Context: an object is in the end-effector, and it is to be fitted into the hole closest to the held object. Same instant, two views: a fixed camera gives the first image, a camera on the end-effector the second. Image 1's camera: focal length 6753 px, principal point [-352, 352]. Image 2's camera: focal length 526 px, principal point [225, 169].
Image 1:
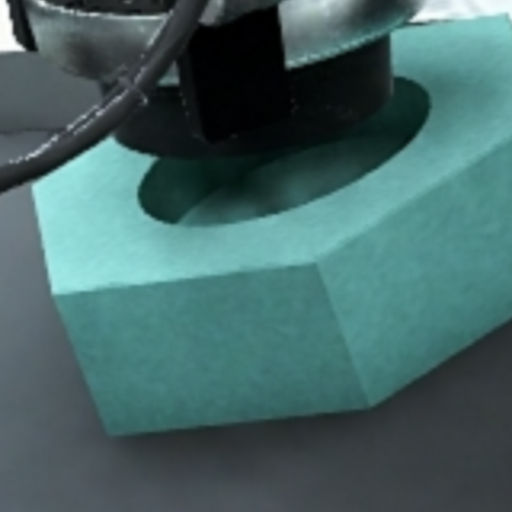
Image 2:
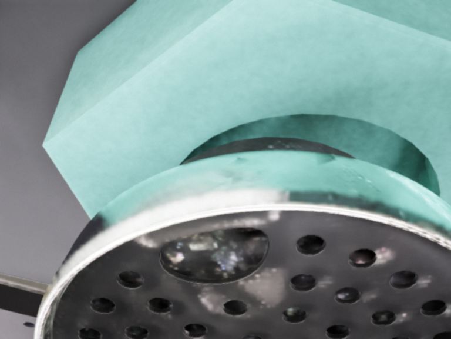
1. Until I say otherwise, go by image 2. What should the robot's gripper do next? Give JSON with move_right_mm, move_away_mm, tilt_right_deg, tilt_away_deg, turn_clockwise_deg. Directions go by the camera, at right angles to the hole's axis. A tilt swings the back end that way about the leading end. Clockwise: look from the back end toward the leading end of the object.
{"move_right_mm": 7.5, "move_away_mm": -0.4, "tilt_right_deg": -1, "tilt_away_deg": 11, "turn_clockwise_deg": 0}
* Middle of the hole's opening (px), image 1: [283, 149]
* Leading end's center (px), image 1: [251, 110]
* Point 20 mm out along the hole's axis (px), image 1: [252, 67]
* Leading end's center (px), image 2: [270, 240]
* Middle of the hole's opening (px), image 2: [299, 211]
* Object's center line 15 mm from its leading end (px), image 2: [271, 289]
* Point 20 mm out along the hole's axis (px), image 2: [303, 282]
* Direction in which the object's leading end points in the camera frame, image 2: [0.05, -0.61, 0.79]
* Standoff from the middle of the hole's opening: 8 mm
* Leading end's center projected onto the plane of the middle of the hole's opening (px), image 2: [269, 213]
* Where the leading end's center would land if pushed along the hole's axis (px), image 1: [264, 143]
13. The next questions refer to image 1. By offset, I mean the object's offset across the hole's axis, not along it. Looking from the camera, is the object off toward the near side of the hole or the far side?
Far side
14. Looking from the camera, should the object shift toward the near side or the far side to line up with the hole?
Near side
